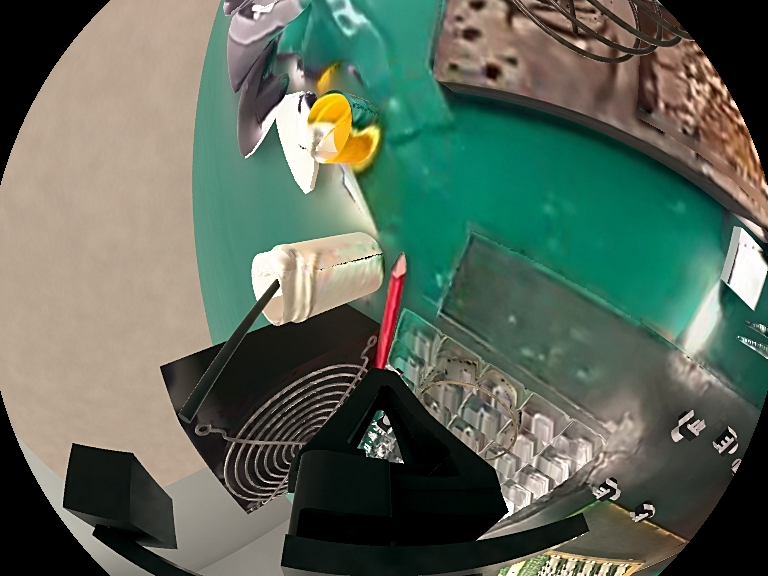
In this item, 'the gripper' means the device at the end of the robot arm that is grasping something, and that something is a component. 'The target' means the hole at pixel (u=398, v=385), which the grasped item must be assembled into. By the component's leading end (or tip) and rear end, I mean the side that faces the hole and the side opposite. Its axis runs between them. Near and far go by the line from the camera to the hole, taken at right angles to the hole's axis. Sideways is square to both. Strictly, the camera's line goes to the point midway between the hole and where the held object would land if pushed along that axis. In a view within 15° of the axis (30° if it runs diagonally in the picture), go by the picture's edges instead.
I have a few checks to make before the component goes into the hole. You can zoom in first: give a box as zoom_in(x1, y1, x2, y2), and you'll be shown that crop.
zoom_in(350, 310, 460, 420)
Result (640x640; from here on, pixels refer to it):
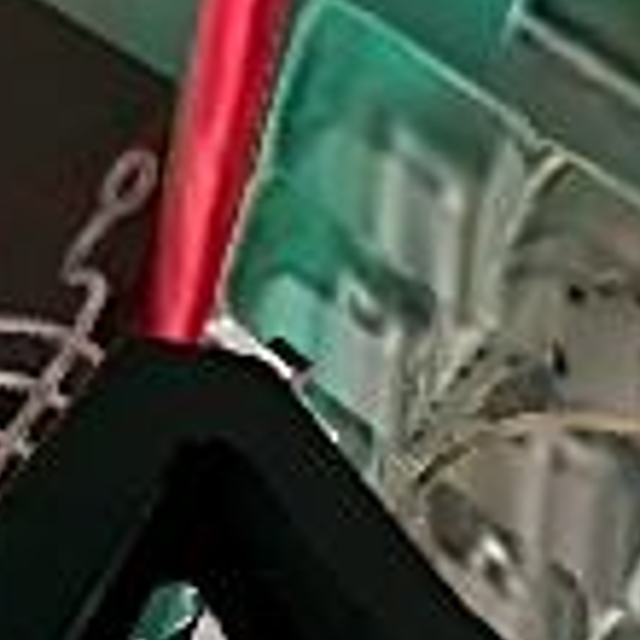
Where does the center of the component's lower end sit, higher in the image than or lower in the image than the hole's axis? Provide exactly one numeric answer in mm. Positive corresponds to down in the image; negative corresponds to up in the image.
-4.4
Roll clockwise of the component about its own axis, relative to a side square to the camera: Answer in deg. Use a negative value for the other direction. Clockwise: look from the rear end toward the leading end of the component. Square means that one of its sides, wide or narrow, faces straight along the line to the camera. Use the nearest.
-23
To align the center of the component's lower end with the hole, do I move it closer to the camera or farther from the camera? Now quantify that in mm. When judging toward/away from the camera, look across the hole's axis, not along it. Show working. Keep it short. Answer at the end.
Leading end at (279, 385), hole at (284, 437)
Gap along the axis ≈ 3.8 mm
Pushed straight in, it lands at (303, 366)
Its miss has a component of 59.6 px closer to the camera
Scale that way ≈ 6.45 px/mm
Offset = 59.6 / 6.45 = 9.2 mm
So: farther, 9.2 mm
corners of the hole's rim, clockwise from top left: (218, 309), (402, 449), (348, 559), (180, 425)
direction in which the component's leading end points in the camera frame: [0.62, -0.13, 0.77]
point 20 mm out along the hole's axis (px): (151, 541)
